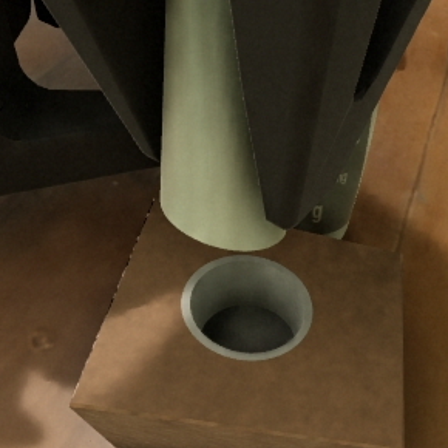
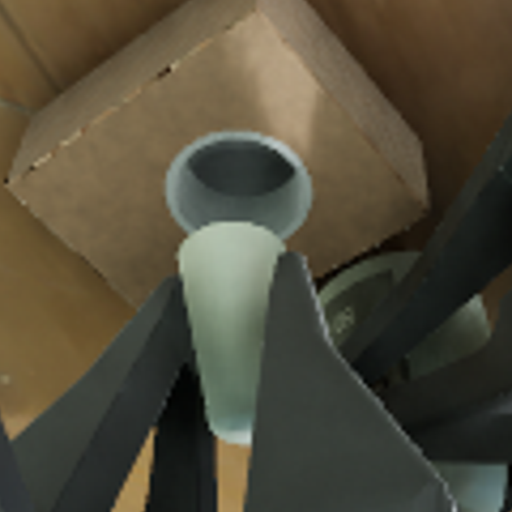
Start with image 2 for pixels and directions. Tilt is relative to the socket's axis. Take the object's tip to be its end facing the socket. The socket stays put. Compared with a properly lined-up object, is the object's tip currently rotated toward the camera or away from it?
The tip is rotated 12° toward the camera.
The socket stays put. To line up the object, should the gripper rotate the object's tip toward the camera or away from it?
Rotate the tip 12° away from the camera.
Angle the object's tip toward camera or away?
away
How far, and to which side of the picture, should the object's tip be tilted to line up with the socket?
5° to the right
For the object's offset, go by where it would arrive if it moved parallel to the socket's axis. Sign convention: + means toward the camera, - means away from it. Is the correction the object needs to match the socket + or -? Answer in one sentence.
The correction is -.
